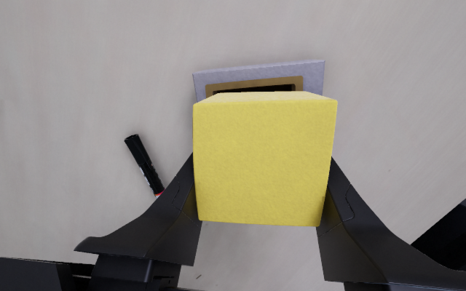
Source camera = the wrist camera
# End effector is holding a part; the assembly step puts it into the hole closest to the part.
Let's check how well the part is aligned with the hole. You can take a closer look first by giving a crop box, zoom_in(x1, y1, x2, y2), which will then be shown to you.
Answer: zoom_in(150, 50, 350, 250)
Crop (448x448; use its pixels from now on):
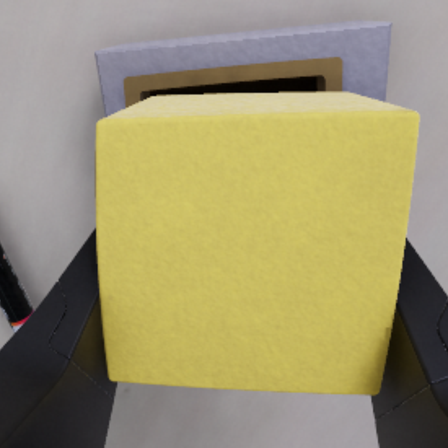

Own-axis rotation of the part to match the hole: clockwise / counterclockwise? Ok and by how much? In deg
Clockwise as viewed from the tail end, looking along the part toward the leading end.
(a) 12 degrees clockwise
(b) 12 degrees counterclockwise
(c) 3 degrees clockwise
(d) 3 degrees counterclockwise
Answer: d

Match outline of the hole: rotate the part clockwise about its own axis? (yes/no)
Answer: No

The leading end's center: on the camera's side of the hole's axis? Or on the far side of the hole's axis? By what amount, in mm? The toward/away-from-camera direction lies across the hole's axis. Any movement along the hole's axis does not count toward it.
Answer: 0.7 mm to the far side

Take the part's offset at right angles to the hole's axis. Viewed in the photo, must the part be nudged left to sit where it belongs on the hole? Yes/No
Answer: Yes

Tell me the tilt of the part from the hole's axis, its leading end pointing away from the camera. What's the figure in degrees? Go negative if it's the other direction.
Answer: 5

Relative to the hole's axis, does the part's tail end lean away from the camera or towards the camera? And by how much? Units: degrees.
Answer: 5 degrees towards
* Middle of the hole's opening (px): (233, 171)
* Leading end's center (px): (245, 189)
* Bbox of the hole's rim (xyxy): [135, 74, 326, 250]
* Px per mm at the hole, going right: 2.8
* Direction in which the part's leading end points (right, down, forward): [0.13, -0.33, 0.94]
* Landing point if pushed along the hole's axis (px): (244, 173)
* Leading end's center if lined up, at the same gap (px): (232, 187)
